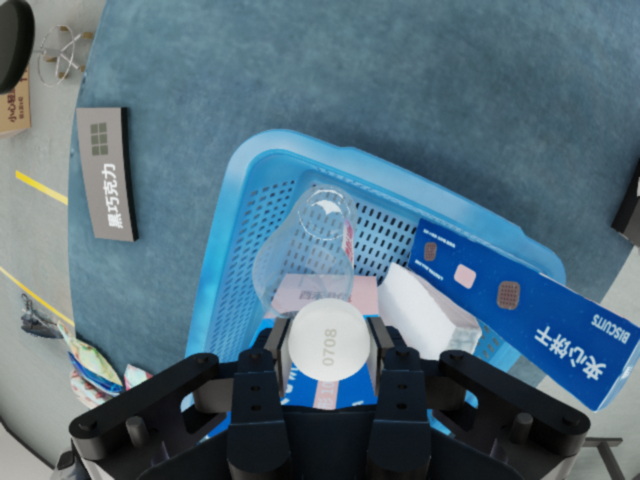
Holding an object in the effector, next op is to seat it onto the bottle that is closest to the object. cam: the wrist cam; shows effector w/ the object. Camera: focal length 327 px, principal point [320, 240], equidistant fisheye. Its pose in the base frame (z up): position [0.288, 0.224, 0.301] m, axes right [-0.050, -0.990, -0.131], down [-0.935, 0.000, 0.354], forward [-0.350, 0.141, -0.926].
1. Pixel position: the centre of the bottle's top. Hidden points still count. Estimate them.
[289, 311]

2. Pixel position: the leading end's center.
[329, 332]

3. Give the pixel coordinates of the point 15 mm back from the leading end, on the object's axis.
[329, 346]

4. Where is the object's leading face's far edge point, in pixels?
[319, 364]

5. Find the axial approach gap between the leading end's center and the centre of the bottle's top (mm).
5 mm

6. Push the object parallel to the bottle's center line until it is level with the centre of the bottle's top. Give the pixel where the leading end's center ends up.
[330, 326]

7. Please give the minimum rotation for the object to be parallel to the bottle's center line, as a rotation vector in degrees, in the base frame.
[-7, -14, 0]

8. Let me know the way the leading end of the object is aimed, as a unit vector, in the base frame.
[-0.24, 0.12, -0.96]

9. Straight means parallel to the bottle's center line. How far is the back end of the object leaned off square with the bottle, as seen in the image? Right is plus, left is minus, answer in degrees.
3°

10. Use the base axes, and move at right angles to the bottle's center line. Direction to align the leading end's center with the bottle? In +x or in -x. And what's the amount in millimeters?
+x, 8 mm

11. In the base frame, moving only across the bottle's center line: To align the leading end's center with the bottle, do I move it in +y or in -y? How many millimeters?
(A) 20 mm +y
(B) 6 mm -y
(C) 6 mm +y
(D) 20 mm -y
A

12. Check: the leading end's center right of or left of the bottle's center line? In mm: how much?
right, 21 mm

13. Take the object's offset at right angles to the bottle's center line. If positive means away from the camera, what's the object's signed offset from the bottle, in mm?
+2 mm

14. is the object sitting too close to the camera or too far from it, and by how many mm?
too far from the camera, 2 mm

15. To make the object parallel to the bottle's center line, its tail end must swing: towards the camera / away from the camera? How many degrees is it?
away, 15°
